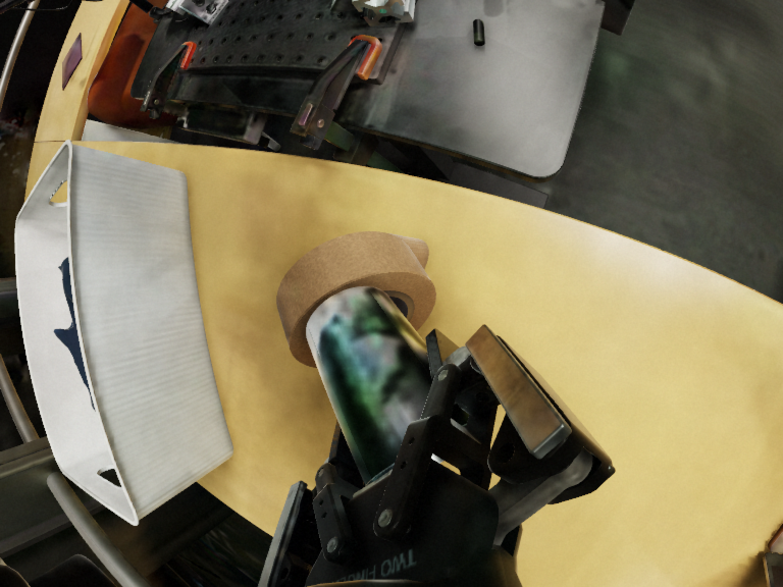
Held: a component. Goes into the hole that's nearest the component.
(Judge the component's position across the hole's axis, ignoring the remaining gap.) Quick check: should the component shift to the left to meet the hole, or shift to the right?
It should shift to the right.

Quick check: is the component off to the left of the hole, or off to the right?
It's off to the left.

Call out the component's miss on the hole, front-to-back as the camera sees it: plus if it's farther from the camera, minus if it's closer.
-24.6 mm

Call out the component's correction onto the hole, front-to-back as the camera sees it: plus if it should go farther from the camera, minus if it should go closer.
+24.6 mm

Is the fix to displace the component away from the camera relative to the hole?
Yes

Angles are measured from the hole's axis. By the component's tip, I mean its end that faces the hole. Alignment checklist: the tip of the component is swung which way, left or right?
left

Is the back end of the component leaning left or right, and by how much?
Right, 4°

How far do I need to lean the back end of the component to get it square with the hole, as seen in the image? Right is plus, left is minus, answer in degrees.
-4°
